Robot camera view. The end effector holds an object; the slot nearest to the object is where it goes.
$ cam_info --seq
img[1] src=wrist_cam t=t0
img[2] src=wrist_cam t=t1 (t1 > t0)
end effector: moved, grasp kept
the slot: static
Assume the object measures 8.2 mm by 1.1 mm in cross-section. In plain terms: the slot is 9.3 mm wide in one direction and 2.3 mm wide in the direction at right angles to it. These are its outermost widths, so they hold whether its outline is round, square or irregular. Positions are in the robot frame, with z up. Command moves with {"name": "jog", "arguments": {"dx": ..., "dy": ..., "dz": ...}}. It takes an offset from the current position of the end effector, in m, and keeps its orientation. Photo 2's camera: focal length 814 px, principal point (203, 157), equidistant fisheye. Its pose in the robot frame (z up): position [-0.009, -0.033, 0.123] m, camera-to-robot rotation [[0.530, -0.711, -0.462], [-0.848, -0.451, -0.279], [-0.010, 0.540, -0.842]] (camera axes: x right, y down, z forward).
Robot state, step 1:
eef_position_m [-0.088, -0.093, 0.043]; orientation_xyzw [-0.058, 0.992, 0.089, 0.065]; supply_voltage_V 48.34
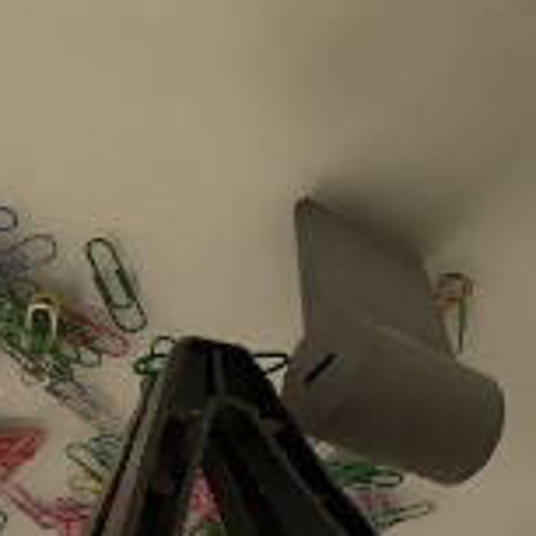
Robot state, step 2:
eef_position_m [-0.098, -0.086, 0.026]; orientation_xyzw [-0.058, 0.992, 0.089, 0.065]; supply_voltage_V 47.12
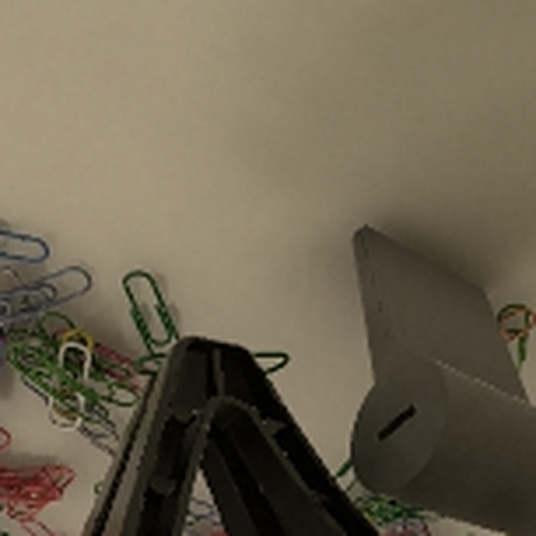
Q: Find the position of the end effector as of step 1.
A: [-0.088, -0.093, 0.043]
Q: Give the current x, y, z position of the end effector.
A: [-0.098, -0.086, 0.026]
